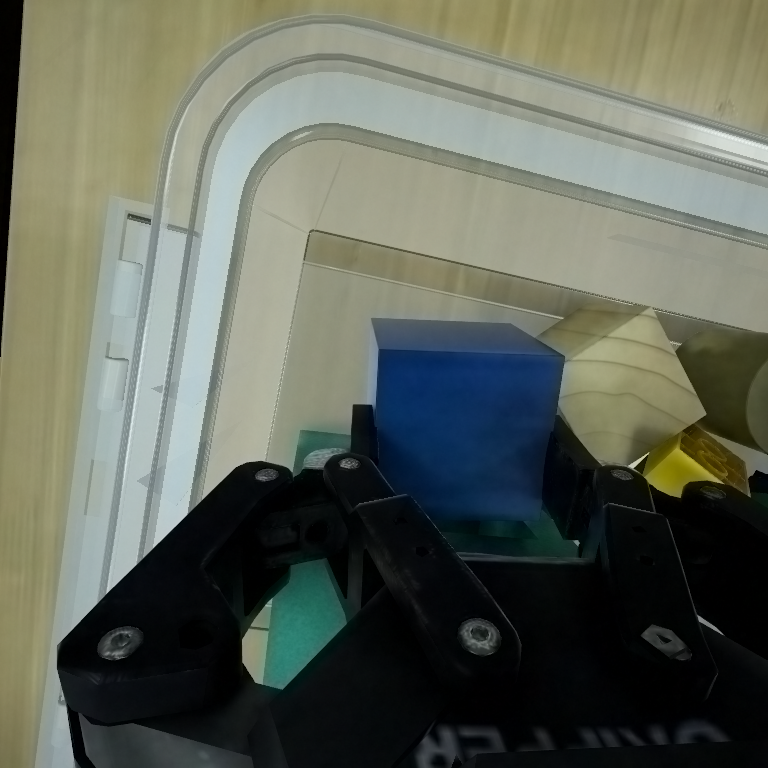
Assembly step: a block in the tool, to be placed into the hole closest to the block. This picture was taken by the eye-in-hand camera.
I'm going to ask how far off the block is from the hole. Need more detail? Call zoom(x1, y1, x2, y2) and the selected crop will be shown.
zoom(270, 270, 650, 650)
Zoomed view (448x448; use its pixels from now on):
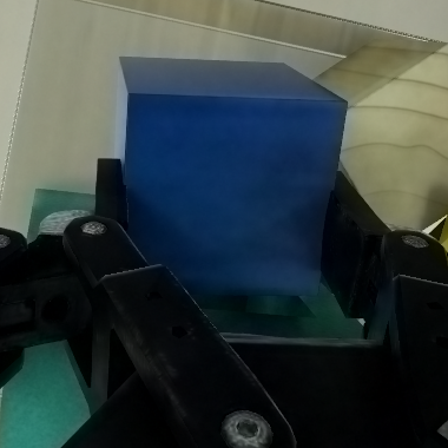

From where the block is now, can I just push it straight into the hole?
No. Tilt the block's rear end 4° right and 8° to the far side, pivoting on its leading end. Then push it straight in.

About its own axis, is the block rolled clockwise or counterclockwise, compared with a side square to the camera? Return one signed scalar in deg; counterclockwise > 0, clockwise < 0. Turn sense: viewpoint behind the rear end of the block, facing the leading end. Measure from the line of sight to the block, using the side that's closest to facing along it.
12
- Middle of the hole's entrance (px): (197, 269)
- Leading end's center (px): (202, 249)
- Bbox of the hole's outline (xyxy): [103, 231, 317, 318]
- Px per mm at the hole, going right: 3.4
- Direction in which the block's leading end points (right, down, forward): [-0.05, 0.96, 0.29]
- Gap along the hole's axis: 6.6 mm
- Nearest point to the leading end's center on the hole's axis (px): (200, 248)
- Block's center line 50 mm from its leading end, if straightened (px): (230, 81)
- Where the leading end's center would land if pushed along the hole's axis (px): (199, 270)
